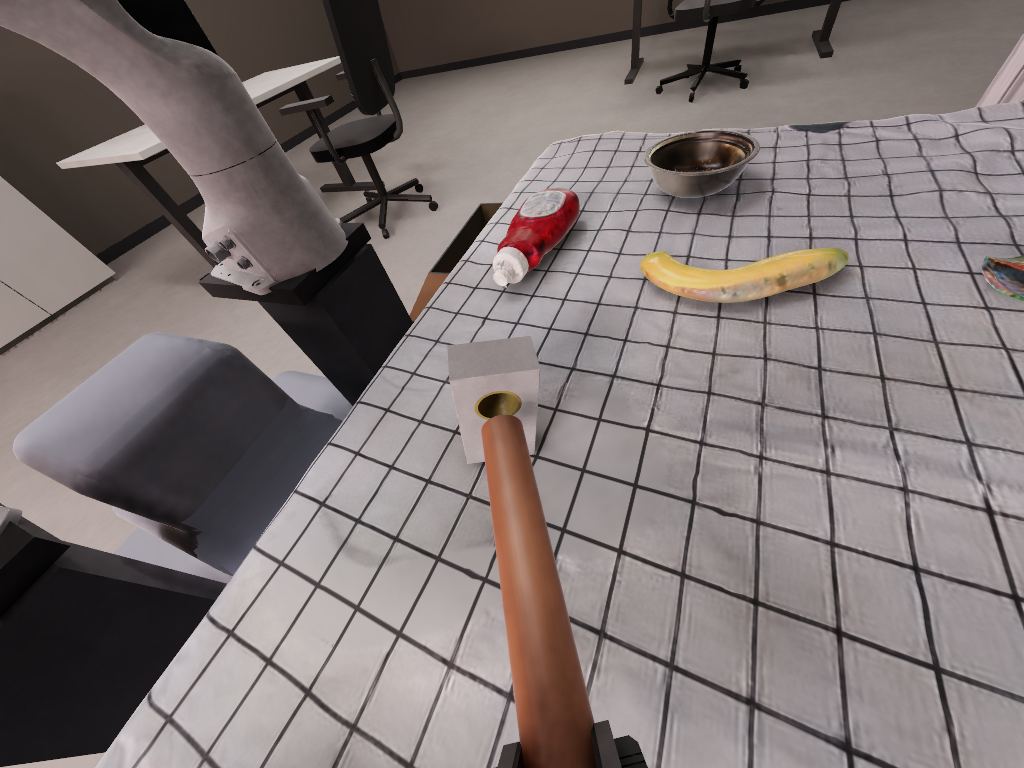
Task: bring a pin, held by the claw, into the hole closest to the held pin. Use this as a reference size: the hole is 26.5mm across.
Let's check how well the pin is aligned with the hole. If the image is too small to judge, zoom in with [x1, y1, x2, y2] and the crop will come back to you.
[340, 320, 590, 570]
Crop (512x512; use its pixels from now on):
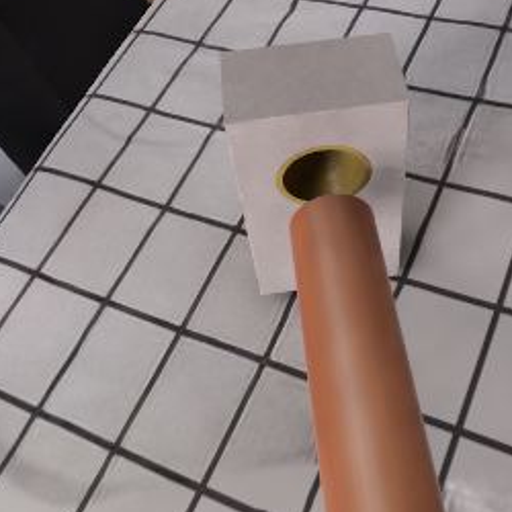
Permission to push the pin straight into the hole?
No. Tilt the pin's rear end 8° away from the viewer, pivoting on its leading end. Then guide it straight in.
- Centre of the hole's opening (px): (324, 176)
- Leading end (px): (331, 221)
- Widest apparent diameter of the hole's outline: 84 px
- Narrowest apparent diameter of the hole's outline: 51 px
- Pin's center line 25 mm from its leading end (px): (343, 288)
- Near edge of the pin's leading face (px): (326, 192)
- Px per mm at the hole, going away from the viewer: 1.9
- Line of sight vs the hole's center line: 53°
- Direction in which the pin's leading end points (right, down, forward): [-0.16, -0.65, 0.74]
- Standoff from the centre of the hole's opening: 17.4 mm
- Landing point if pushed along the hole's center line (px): (323, 176)
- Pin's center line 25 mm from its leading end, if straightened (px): (343, 294)
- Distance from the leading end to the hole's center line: 0.3 mm
